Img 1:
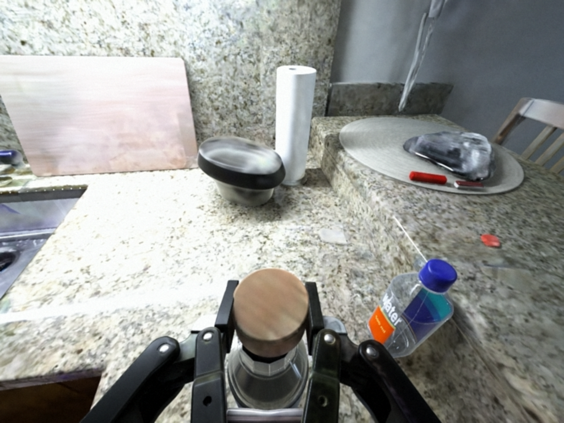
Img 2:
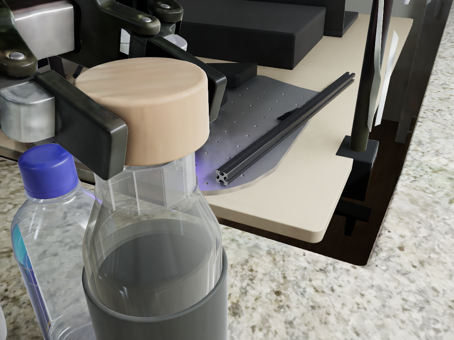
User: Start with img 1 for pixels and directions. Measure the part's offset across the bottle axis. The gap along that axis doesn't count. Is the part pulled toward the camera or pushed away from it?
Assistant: pushed

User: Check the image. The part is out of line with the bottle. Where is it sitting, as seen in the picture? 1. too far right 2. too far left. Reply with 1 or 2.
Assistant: 1

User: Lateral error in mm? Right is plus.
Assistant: 2.2 mm
